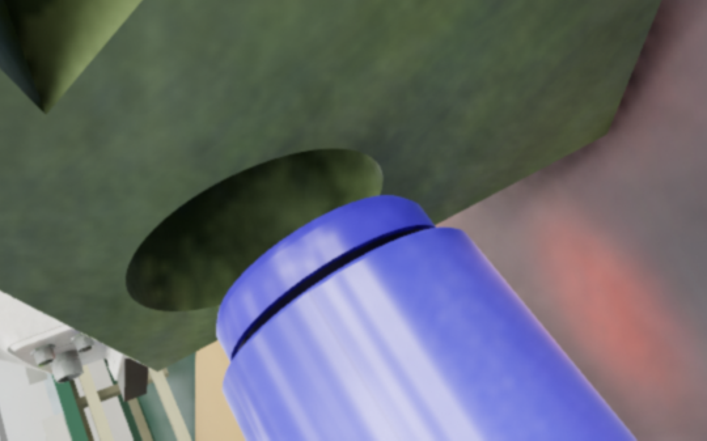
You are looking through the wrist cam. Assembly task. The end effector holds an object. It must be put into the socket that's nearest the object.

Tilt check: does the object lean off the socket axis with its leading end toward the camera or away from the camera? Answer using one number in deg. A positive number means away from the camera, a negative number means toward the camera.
-1

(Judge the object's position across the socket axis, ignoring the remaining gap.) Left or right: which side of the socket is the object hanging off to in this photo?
right

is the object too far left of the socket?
no

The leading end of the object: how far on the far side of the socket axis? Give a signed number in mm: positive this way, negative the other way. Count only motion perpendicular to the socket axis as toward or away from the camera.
-6.8

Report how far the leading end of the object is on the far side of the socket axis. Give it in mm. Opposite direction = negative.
-6.8
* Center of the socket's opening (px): (261, 237)
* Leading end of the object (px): (312, 260)
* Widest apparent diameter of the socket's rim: 280 px
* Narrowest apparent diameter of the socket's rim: 117 px
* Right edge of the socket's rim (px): (382, 175)
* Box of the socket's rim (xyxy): [126, 148, 383, 311]
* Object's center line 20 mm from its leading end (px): (409, 410)
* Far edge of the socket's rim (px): (285, 280)
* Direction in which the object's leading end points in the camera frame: [-0.51, -0.75, 0.42]
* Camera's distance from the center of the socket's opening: 9.6 cm

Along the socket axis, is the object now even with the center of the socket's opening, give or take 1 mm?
No
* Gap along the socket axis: 8.7 mm
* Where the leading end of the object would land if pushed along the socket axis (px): (281, 201)
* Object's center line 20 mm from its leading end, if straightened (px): (395, 418)
